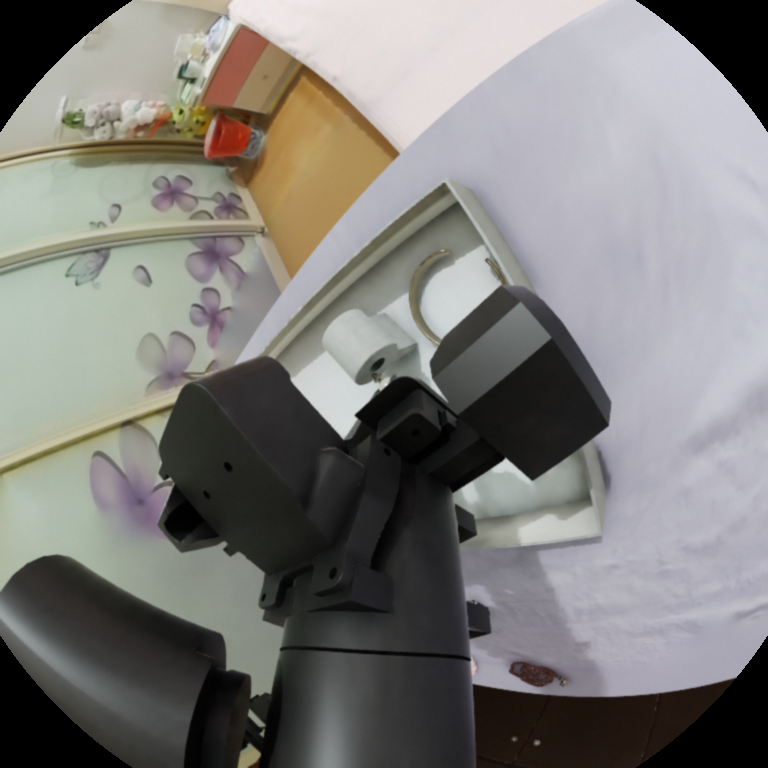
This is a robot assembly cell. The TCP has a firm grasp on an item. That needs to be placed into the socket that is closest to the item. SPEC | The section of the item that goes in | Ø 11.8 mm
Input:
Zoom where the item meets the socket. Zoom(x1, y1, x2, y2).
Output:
zoom(320, 330, 420, 430)
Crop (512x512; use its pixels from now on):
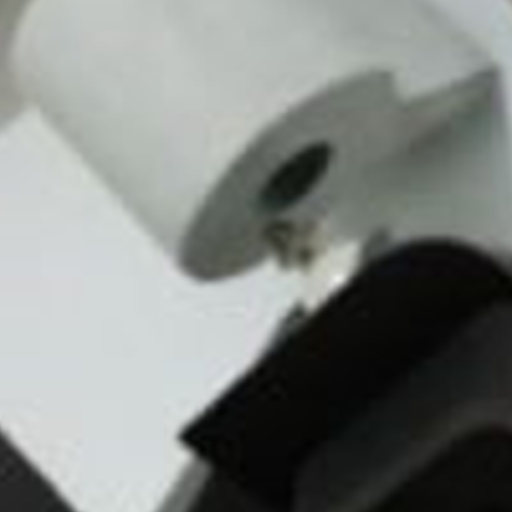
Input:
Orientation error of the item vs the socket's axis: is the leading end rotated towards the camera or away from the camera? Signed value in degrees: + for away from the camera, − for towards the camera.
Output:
-3
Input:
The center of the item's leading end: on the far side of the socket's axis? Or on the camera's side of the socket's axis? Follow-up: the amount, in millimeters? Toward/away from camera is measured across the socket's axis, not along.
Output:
2.6 mm to the far side
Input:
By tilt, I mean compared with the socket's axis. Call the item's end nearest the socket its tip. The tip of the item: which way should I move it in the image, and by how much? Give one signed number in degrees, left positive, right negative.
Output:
-7°
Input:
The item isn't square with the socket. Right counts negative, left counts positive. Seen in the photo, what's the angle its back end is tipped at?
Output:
-7°
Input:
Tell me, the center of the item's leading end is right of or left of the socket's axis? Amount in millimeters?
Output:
5.9 mm left
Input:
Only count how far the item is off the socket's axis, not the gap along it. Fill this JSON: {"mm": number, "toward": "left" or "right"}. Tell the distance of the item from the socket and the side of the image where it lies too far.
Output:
{"mm": 5.9, "toward": "left"}
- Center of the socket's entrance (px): x=293, y=180
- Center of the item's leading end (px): x=270, y=226
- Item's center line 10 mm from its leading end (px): x=330, y=275
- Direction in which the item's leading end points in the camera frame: [-0.75, -0.61, 0.26]
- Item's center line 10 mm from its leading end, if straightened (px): x=322, y=281
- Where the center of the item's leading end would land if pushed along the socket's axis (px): x=264, y=219
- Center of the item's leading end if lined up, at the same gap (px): x=300, y=187
